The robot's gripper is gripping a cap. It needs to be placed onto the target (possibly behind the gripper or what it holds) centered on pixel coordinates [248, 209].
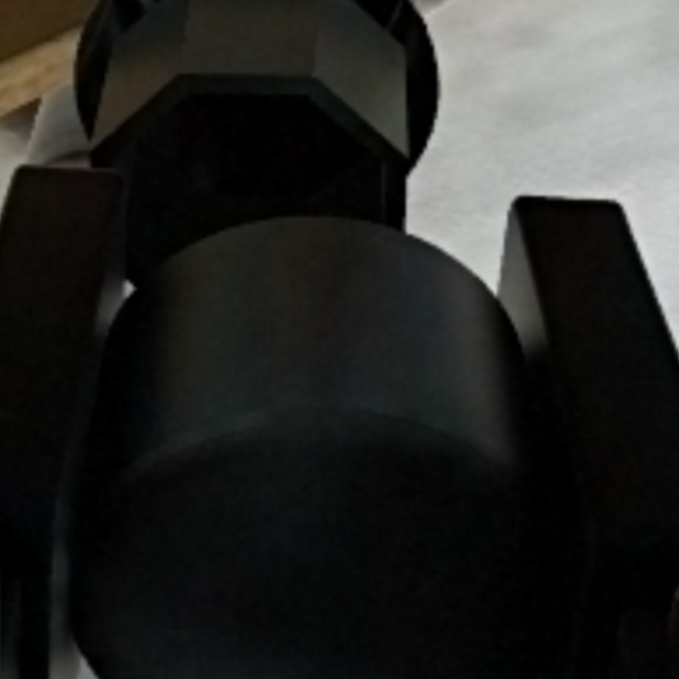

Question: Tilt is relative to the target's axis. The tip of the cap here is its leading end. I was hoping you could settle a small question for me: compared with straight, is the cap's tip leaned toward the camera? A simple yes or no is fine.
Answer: No
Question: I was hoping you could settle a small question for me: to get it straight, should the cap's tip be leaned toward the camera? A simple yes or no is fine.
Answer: Yes
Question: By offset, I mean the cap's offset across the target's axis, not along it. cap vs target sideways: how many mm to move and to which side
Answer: 4.8 mm, left
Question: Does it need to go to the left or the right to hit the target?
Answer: left
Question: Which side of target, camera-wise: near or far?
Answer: Far.
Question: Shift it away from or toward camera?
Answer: Toward
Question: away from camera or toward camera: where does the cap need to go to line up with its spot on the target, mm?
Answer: toward camera, 4.7 mm
